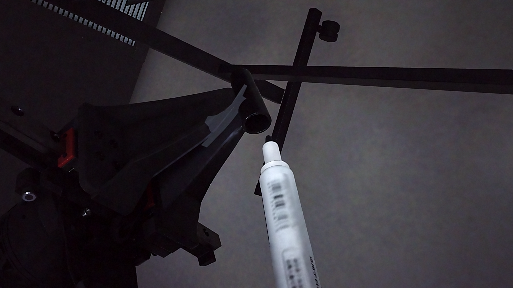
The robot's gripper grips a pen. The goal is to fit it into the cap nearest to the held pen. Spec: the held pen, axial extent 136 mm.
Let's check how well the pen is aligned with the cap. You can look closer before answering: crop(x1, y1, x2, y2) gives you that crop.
crop(200, 110, 300, 210)
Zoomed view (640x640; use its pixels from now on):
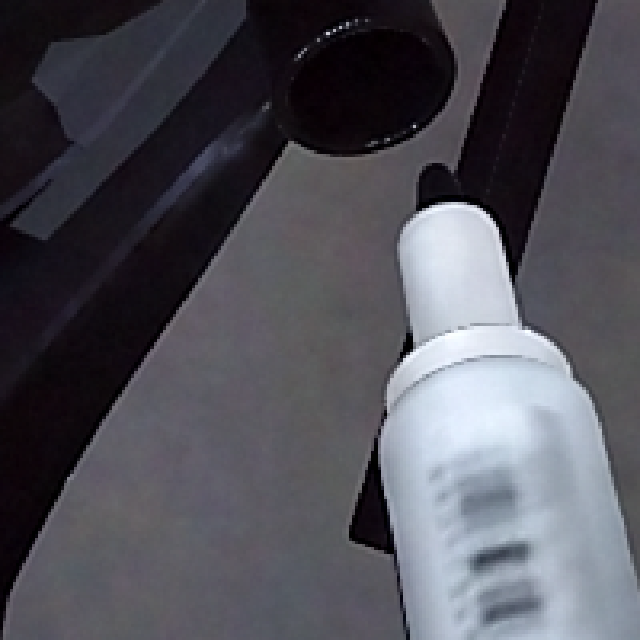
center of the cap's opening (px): [365, 90]
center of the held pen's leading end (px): [433, 168]
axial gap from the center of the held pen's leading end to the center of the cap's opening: 7.2 mm
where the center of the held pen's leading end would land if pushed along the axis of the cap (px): [408, 101]
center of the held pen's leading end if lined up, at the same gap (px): [390, 156]
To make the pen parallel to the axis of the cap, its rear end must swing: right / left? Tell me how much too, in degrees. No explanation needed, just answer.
6° right
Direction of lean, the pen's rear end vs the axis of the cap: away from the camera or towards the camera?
towards
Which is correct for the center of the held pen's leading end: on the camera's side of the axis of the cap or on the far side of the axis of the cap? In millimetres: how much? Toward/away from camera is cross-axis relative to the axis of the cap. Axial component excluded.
2.8 mm to the far side
